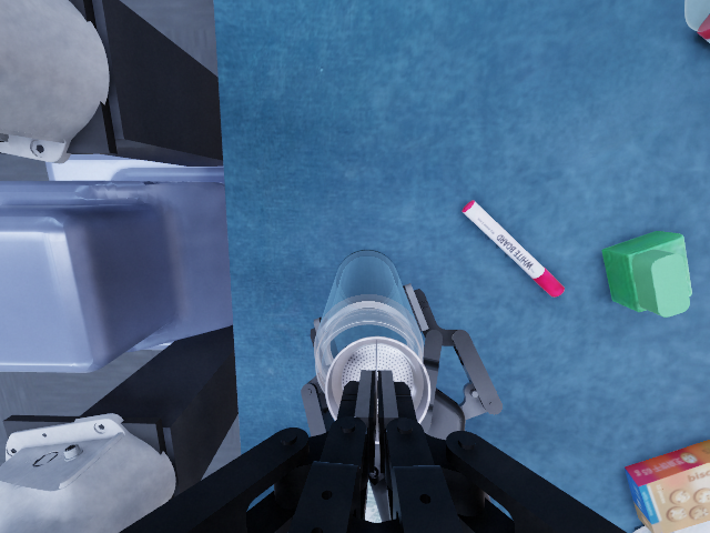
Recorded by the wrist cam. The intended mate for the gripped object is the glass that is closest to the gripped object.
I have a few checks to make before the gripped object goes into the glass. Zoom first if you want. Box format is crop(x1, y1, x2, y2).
crop(250, 250, 460, 460)
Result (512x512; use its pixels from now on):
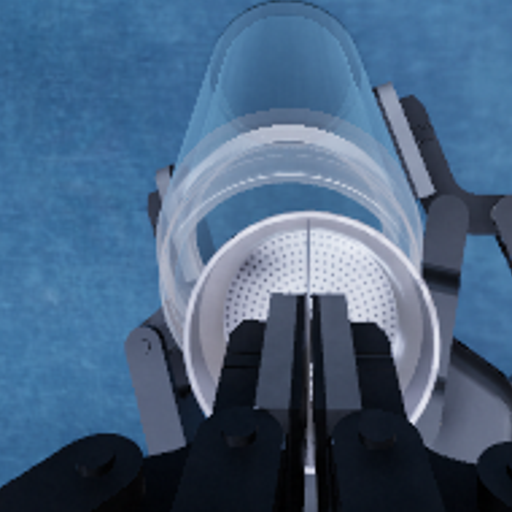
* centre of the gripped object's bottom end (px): (309, 318)
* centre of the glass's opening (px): (289, 293)
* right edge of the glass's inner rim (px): (408, 288)
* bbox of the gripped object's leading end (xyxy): [214, 220, 406, 417]
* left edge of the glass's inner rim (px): (172, 297)
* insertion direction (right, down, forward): [0.03, -0.23, 0.97]
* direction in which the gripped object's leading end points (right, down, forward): [0.06, 0.05, 1.00]
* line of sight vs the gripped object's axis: 17 deg
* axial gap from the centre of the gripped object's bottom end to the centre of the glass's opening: 0.014 m
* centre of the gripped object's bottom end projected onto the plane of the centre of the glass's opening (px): (307, 284)
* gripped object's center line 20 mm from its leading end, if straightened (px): (313, 379)

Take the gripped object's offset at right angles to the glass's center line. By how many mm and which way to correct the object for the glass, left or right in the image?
4 mm left

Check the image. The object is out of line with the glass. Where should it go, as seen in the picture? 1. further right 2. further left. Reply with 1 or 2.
2

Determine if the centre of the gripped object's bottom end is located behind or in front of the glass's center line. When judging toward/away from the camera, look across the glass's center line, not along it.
in front

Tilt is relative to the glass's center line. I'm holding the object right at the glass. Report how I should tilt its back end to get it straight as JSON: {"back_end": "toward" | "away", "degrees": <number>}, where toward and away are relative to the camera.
{"back_end": "away", "degrees": 16}

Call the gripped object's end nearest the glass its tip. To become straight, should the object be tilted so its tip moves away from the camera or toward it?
It should be tilted so its tip moves toward the camera.
